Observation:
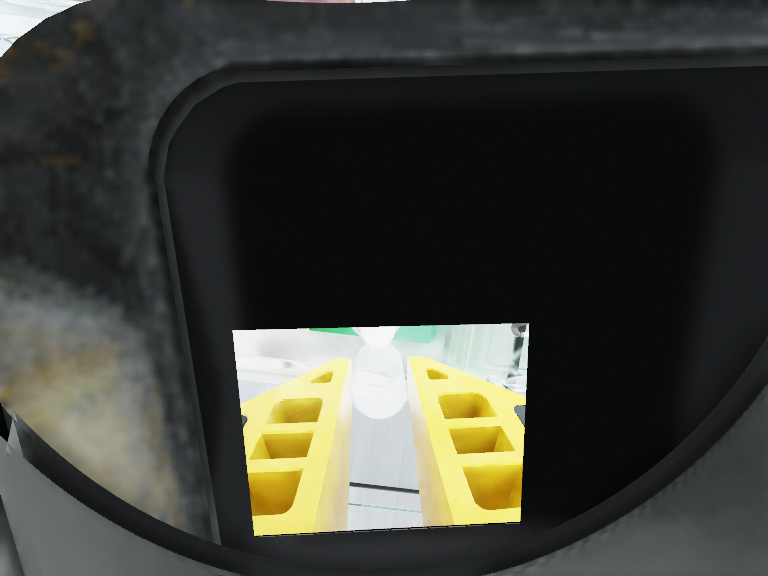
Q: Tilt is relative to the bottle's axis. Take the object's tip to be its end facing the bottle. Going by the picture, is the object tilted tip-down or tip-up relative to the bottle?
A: tip-up

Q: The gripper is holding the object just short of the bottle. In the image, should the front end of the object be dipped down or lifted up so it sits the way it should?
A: down

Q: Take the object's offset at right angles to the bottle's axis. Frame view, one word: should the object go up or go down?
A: up
